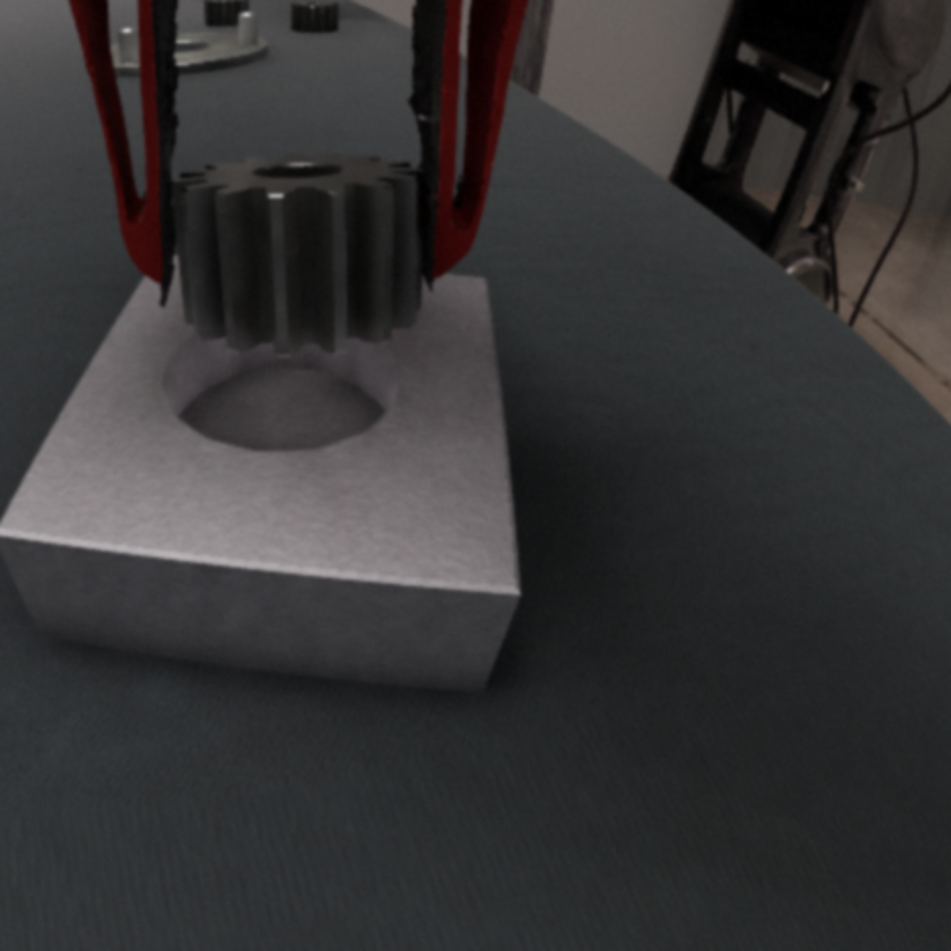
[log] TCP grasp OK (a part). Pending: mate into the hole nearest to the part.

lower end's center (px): [302, 310]
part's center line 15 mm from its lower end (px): [299, 229]
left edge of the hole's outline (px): [162, 373]
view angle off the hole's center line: 54°
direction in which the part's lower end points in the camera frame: [0.03, 0.84, 0.54]
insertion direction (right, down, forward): [-0.02, 0.72, 0.69]
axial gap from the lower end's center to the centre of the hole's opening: 13 mm
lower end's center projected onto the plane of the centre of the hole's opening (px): [302, 367]
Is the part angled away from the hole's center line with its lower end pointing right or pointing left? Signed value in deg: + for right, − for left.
2
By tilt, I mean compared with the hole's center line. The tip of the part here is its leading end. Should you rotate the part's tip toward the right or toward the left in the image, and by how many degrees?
Toward the left, 2°
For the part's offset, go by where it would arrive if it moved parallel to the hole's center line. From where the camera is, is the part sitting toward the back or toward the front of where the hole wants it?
back
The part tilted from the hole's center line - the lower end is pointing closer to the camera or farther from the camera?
closer
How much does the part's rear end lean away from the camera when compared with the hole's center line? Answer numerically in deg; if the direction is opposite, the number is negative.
11
